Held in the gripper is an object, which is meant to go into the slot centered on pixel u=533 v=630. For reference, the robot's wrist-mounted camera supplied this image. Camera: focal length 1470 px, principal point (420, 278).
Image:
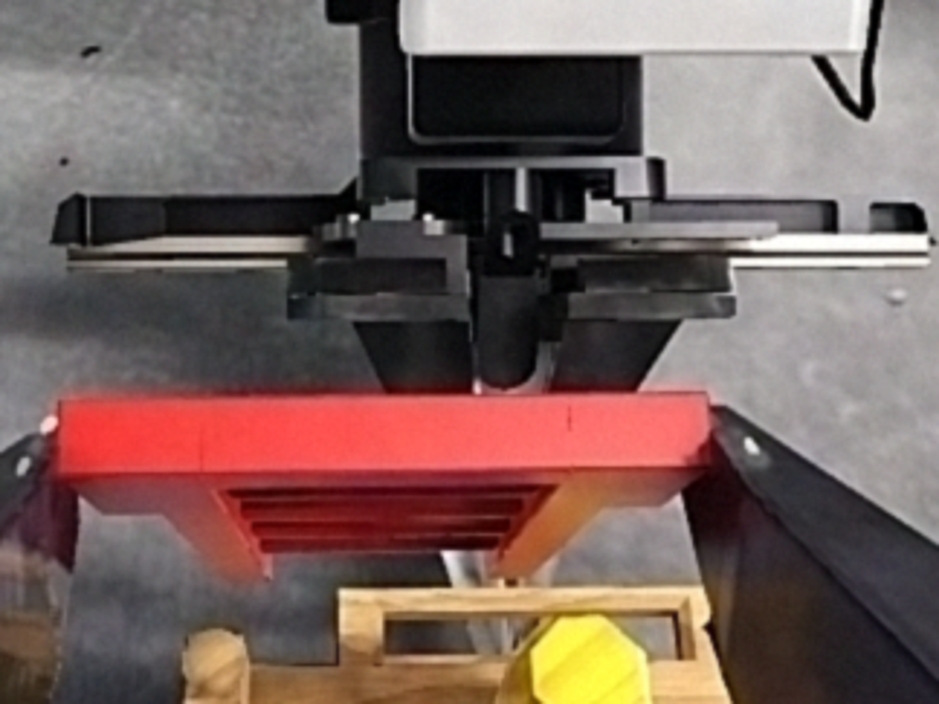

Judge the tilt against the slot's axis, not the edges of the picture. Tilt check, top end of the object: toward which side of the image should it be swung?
Left
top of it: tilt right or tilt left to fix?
left
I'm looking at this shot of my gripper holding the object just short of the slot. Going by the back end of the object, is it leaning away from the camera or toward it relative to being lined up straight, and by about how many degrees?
Toward the camera, 12°
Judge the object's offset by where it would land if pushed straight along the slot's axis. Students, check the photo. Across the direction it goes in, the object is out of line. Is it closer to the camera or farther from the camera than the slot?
Farther
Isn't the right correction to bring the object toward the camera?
Yes
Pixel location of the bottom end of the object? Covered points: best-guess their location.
(377, 560)
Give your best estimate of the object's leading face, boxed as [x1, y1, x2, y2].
[234, 542, 520, 578]
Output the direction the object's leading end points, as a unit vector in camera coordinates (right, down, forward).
[-0.04, 0.30, 0.95]
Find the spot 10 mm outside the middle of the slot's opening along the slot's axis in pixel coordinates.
(540, 611)
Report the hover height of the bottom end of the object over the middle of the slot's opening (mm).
11
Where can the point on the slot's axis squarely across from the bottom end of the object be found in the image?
(540, 609)
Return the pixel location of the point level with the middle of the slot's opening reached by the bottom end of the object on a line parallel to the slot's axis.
(377, 583)
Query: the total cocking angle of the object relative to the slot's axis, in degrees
13
